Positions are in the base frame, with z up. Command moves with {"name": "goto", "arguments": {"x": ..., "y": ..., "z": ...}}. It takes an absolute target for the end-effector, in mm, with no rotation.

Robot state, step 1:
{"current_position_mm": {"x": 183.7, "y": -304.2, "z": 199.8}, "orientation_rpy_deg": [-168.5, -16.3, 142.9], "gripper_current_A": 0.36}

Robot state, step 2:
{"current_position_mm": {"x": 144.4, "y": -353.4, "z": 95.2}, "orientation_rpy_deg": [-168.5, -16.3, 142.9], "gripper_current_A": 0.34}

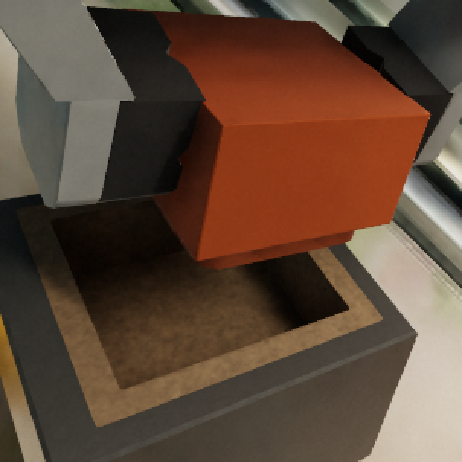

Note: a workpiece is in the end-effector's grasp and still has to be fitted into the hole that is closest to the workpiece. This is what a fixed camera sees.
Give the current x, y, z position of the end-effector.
{"x": 144.4, "y": -353.4, "z": 95.2}

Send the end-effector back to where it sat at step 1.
{"name": "goto", "arguments": {"x": 183.7, "y": -304.2, "z": 199.8}}

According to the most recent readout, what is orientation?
[-168.5, -16.3, 142.9]
